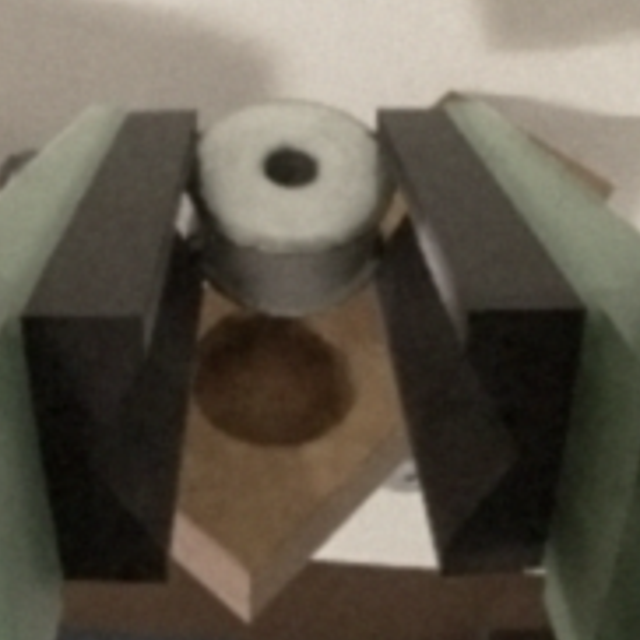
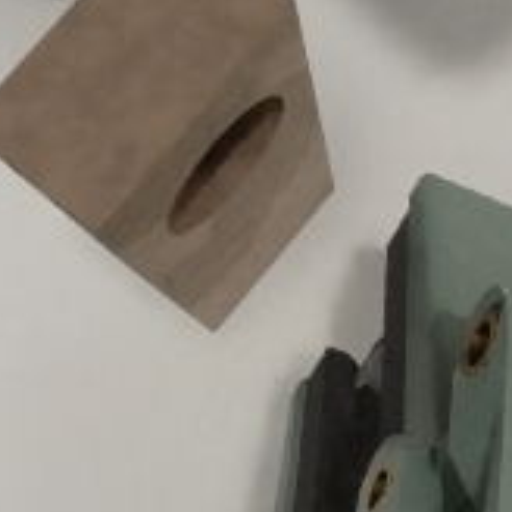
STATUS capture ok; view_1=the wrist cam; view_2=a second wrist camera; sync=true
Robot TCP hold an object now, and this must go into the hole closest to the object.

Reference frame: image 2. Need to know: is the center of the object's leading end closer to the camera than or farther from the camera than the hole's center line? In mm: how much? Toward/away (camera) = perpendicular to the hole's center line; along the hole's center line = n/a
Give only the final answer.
closer, 2.2 mm
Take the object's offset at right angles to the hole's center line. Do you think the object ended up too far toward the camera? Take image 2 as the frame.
Yes
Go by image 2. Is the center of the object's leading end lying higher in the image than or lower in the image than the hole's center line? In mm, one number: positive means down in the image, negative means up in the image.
1.9
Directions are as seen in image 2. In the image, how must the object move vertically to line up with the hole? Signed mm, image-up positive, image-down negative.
+1.9 mm
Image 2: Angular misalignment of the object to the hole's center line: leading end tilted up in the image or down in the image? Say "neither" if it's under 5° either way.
neither
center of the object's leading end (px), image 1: (285, 239)
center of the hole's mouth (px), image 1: (274, 372)
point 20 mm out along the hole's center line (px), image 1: (279, 283)
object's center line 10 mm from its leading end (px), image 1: (289, 177)
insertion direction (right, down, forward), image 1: [-0.03, 0.63, 0.78]
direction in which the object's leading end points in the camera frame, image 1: [-0.03, 0.61, 0.79]
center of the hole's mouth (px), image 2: (226, 166)
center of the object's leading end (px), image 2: (401, 319)
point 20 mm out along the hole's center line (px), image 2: (343, 257)
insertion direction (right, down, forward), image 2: [-0.79, -0.62, -0.03]
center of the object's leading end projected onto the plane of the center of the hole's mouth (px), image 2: (214, 174)
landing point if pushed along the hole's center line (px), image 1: (276, 389)
